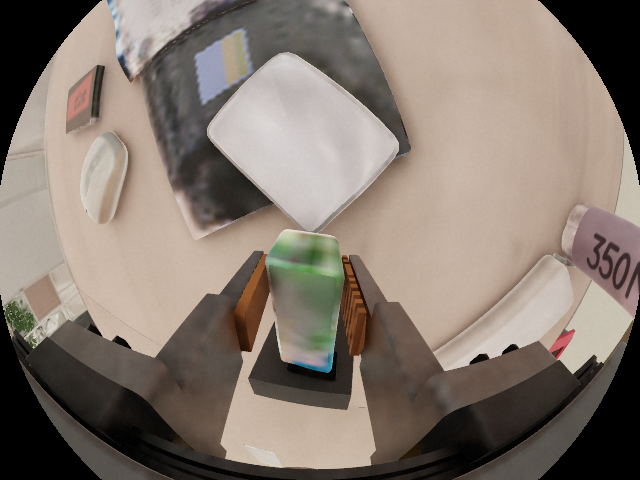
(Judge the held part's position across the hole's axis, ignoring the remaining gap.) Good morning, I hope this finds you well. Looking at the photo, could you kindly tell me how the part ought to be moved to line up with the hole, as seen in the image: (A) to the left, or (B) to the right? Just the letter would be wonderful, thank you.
B
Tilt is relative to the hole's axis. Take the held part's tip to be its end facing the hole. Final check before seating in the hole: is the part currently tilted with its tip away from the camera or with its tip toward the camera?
It is tilted with its tip 11° away from the camera.
